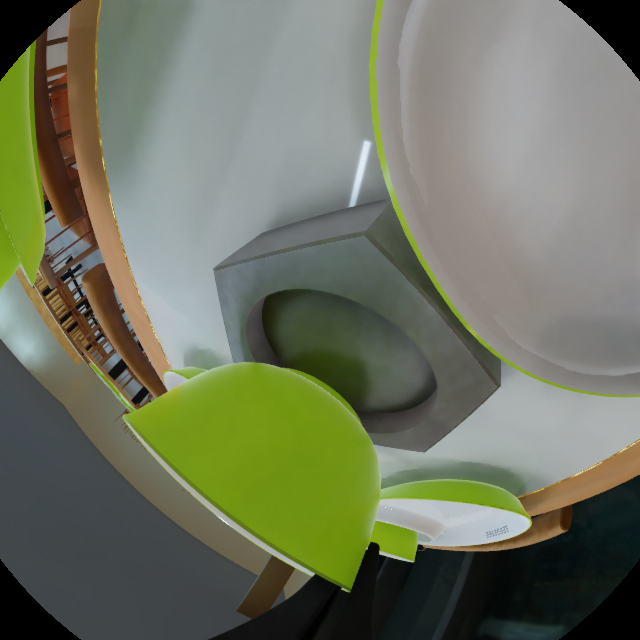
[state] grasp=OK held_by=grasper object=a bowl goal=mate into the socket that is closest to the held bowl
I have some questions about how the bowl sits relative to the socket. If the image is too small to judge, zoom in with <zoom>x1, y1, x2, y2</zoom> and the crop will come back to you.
<zoom>70, 210, 440, 580</zoom>
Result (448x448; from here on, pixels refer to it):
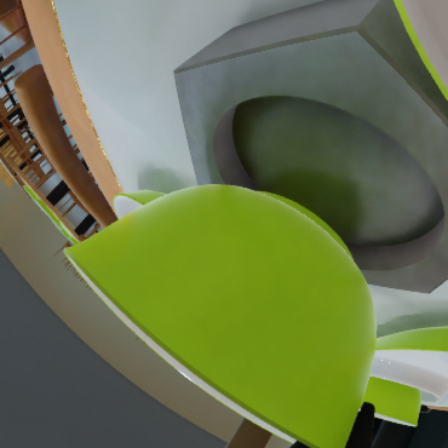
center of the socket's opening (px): (317, 202)
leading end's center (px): (289, 247)
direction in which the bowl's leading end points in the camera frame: [0.49, -0.50, 0.71]
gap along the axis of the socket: 7 mm
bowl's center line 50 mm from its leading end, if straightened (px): (226, 351)
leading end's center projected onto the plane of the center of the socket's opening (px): (296, 235)
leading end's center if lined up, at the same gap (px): (309, 217)
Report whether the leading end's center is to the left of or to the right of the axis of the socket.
left
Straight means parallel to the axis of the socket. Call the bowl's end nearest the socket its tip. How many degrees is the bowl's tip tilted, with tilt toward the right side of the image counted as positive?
6°
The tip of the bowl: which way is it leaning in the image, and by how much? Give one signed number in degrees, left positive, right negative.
-6°
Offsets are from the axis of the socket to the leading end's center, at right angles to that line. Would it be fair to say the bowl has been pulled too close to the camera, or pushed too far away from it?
pushed
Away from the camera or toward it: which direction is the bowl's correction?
Toward the camera.
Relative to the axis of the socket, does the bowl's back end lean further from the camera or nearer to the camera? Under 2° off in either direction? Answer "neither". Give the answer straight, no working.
nearer
